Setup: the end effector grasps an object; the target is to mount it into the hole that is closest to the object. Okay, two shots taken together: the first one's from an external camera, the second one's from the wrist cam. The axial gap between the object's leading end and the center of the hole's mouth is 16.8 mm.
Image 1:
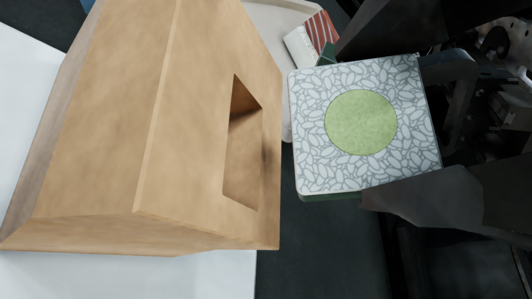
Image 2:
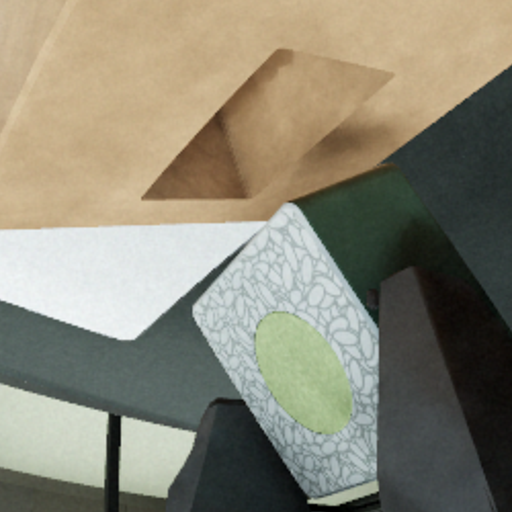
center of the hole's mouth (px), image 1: (246, 143)
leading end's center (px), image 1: (293, 139)
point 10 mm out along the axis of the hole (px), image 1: (274, 140)
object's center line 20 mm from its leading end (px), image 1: (359, 133)
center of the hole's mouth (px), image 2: (261, 138)
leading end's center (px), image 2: (282, 238)
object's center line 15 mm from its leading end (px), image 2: (336, 323)
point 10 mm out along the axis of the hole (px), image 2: (281, 193)
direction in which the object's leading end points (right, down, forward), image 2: [-0.54, -0.83, 0.15]
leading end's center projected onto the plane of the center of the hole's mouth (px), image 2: (249, 142)
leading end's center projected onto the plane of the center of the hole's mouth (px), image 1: (244, 146)
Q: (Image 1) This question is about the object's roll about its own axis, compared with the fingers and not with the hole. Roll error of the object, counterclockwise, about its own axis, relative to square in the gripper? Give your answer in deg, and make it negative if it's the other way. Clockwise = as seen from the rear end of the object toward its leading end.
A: +10
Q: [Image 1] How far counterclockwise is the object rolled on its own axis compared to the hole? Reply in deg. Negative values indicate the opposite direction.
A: +9
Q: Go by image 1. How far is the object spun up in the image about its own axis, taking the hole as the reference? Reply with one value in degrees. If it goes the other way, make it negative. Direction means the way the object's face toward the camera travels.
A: -9
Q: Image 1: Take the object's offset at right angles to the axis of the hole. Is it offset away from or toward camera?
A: Toward
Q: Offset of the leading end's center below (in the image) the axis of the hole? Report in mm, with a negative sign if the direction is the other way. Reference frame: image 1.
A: +1
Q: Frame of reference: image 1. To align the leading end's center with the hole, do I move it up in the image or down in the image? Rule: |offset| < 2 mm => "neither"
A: neither
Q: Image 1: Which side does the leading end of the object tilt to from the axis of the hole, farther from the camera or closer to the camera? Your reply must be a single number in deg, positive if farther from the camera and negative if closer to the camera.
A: -14
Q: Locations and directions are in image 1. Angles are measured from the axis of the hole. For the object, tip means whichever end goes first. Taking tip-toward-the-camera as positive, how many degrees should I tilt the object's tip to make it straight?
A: -14 degrees
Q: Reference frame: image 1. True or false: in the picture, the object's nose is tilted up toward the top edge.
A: True
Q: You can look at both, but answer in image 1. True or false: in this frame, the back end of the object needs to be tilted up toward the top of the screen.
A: True
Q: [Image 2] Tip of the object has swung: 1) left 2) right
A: 1
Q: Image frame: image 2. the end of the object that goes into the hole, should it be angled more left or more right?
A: right
